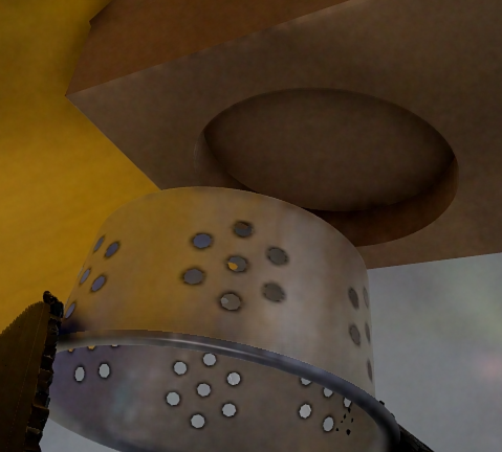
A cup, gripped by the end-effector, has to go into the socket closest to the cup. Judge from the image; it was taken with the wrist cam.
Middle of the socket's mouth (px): [321, 179]
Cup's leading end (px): [231, 264]
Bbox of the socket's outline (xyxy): [193, 88, 459, 247]
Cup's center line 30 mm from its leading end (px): [207, 392]
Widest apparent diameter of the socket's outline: 266 px
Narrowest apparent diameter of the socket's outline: 158 px
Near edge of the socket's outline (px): [342, 89]
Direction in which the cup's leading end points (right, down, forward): [0.17, -0.82, 0.54]
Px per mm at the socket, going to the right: 4.0
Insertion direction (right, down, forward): [0.17, -0.84, 0.52]
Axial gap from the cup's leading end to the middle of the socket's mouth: 33.5 mm
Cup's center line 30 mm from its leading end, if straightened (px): [206, 394]
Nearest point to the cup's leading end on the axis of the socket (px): [307, 296]
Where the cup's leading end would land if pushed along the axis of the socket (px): [253, 146]

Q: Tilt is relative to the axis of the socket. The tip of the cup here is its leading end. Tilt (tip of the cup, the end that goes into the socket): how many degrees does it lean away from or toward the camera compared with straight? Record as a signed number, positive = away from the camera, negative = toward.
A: 2°

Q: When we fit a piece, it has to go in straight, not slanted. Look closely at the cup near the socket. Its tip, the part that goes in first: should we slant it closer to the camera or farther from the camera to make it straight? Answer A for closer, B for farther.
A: A

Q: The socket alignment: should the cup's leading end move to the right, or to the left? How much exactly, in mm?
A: Right, 18.0 mm

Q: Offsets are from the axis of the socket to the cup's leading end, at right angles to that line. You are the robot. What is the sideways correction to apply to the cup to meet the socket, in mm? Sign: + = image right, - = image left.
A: +18.0 mm

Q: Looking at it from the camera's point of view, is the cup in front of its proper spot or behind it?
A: front

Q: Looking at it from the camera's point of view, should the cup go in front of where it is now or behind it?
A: behind

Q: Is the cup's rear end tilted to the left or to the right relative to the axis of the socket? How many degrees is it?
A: 0°
